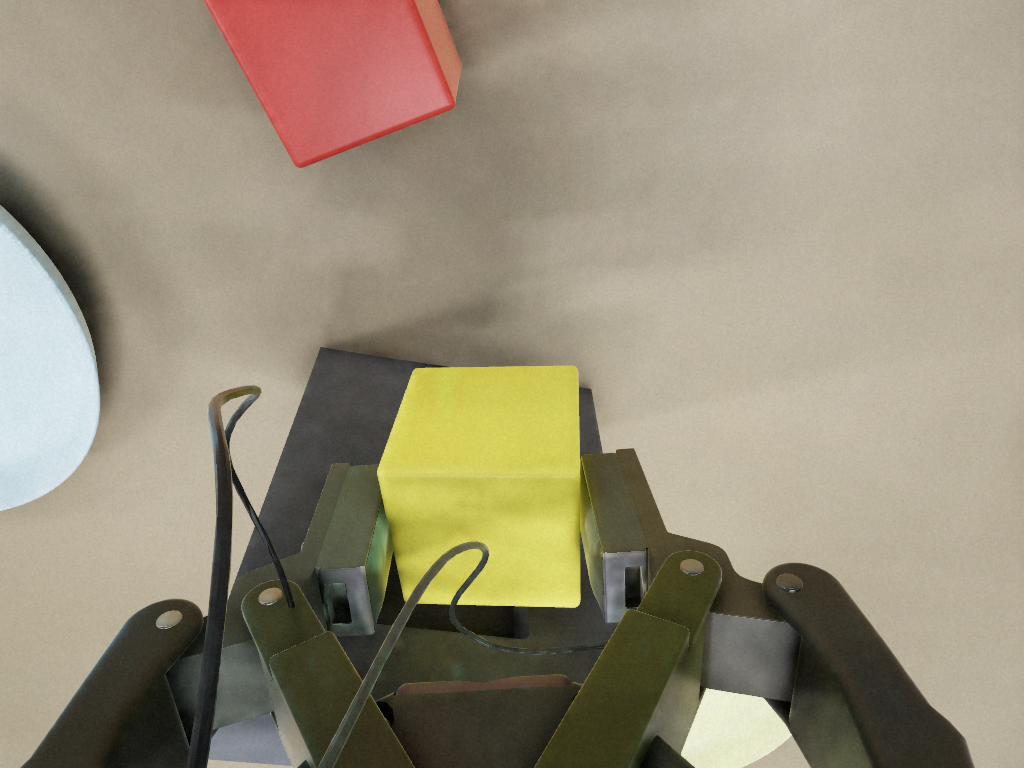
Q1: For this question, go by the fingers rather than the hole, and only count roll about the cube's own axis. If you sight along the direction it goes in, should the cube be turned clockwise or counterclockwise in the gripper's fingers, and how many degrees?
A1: Counterclockwise, 6 degrees

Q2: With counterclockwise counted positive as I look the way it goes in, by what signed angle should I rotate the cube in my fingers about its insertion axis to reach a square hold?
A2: 6°

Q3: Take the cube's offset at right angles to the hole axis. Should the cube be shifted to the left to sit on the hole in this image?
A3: Yes

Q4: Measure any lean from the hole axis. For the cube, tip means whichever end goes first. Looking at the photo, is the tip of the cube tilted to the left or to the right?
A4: To the right.

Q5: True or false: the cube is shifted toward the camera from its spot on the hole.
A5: False

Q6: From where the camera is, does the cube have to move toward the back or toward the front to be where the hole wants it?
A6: front

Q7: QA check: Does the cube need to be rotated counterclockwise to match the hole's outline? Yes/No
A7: Yes

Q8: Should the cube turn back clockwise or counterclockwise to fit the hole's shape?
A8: counterclockwise

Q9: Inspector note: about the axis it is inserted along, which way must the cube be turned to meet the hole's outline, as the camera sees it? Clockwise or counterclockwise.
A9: counterclockwise
